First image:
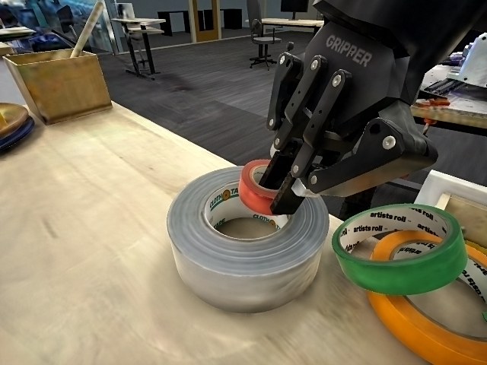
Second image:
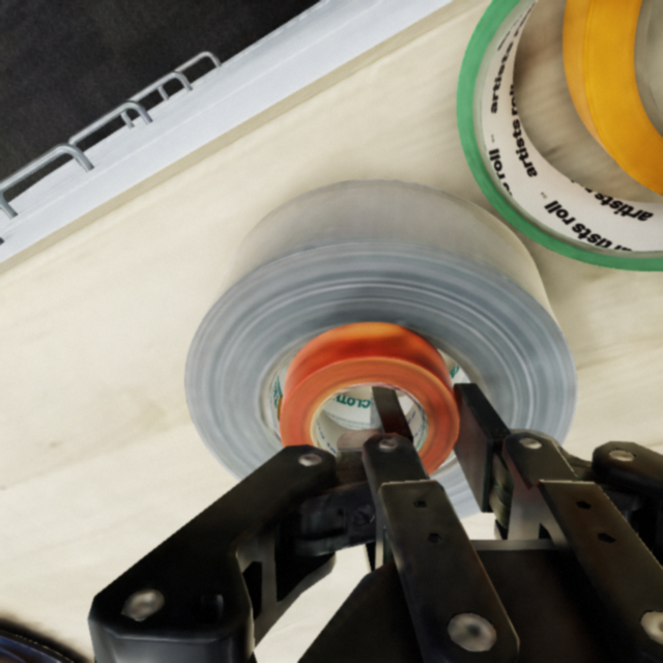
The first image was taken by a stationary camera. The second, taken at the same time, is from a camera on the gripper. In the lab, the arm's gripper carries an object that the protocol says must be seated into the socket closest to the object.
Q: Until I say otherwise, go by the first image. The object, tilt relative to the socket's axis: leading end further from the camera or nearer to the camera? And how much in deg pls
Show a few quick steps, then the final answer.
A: Leading end at x=267, y=193
10 mm back along its center line: x=269, y=185
If it were straight, that would be at x=268, y=184
The difference has a component of 0.4 px nearer to the camera
At about 0.69 px/mm, that's 0.4 / 0.69 = 0.6 mm
Its rear end leans asin(0.6 / 10) = 3° that way, so its leading end points further from the camera
Answer: further, 3 degrees
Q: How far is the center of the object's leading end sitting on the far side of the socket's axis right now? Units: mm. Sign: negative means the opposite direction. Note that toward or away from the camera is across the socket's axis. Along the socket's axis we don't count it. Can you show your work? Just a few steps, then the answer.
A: The first image: leading end at x=267, y=193, socket at x=248, y=207
The second image: leading end at x=367, y=392, socket at x=371, y=414
Let g be the gap along the axis, d the offset away from the first image's camera, and s the offset to the right in the first image
s ≈ 17.2 mm
In the first image it looks 12.1 mm out along the axis: 0.75 g + 0.66 d - 0.03 s = 12.1
In the second image it looks -1.9 mm across the axis (right is positive): -0.93 d + 0.36 s = -1.9
Solving: g = 9.2 mm, d = 8.7 mm
Answer: 8.7
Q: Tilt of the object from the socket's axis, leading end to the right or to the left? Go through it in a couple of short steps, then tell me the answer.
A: Leading end at x=267, y=193
10 mm back along its center line: x=269, y=185
If it were straight, that would be at x=268, y=184
The difference has a component of 1.6 px to the right
At about 1.15 px/mm, that's 1.6 / 1.15 = 1.4 mm
Its rear end leans asin(1.4 / 10) = 8° that way, so its leading end points to the left
Answer: left
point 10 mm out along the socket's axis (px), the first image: x=248, y=198
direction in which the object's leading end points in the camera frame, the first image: [-0.13, 0.76, 0.64]
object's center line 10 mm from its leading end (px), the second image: x=369, y=411
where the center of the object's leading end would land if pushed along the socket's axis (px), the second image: x=368, y=374
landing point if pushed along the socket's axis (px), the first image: x=267, y=201
